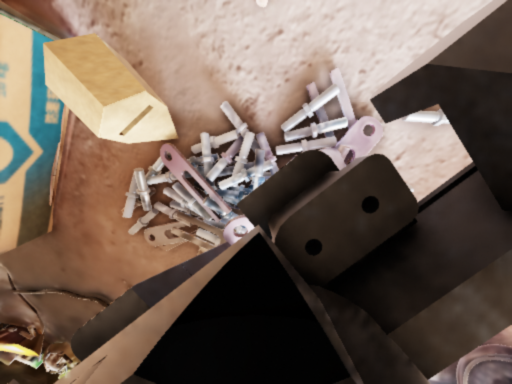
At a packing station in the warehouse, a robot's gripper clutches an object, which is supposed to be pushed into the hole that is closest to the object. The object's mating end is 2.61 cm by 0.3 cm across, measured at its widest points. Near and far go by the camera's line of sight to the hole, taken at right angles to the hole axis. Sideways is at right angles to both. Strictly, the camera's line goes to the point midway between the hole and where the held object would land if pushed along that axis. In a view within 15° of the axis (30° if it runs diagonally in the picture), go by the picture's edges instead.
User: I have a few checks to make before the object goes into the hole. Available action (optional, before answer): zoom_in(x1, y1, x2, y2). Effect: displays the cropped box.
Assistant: zoom_in(50, 40, 290, 280)
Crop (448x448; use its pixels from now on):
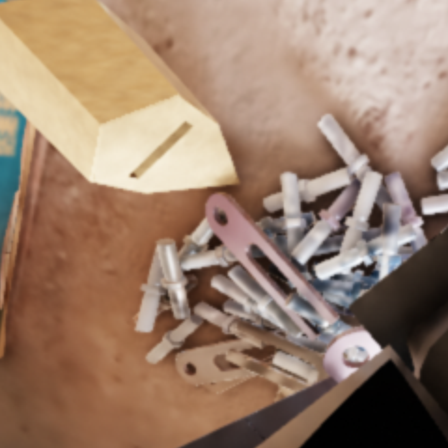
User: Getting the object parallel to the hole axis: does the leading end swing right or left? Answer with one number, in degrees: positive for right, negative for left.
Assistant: 3
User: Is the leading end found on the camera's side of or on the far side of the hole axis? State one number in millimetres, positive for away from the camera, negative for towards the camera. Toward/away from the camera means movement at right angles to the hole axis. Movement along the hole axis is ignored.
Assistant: -13.5
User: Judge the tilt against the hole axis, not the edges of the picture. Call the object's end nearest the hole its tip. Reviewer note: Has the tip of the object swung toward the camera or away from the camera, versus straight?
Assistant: The tip has swung 14° toward the camera.
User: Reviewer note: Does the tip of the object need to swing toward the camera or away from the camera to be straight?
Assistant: The tip needs to swing 14° away from the camera.
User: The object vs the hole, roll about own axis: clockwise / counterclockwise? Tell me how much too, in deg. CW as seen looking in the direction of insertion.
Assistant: 9 degrees counterclockwise
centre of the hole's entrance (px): (161, 150)
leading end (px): (337, 337)
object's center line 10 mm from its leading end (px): (355, 354)
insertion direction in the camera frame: [-0.65, -0.75, -0.14]
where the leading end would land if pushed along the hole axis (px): (142, 128)
